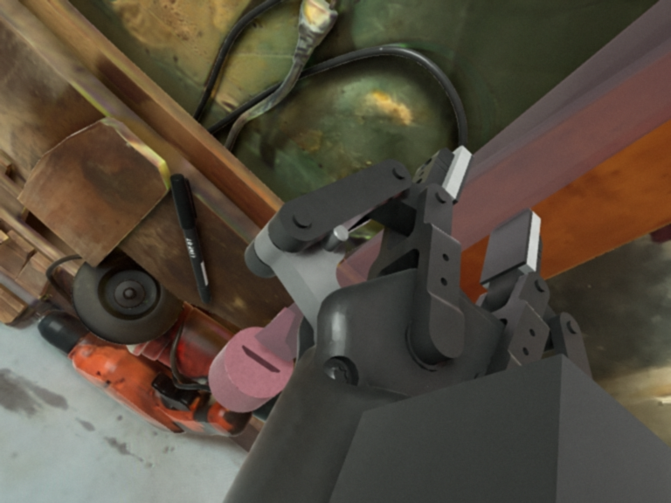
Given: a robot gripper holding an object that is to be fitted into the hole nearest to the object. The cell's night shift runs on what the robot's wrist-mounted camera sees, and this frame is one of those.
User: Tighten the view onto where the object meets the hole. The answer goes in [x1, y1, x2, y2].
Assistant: [220, 300, 320, 400]
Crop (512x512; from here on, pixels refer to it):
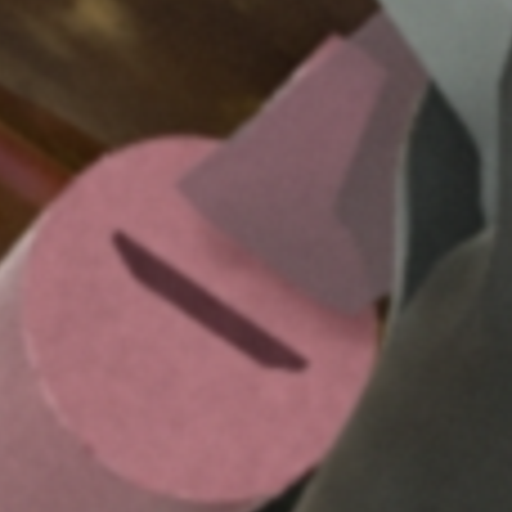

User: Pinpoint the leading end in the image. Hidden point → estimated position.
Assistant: (261, 253)

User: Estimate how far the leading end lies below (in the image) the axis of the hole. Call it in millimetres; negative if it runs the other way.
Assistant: -1.8

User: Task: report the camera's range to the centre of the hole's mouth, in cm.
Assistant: 37.4 cm

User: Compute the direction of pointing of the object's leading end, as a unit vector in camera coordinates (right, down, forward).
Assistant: [-0.54, 0.47, 0.70]

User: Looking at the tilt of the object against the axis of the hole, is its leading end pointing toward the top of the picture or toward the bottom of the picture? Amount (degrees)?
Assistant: Up, 2 degrees

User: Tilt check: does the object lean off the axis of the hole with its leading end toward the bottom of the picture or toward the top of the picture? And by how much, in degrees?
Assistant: Up, 2 degrees

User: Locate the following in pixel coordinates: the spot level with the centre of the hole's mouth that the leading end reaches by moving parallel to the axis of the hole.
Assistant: (212, 299)

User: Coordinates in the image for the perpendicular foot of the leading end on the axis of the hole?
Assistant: (257, 263)

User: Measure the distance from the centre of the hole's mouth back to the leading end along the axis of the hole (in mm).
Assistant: 21.0 mm

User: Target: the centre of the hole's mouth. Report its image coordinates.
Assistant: (207, 309)
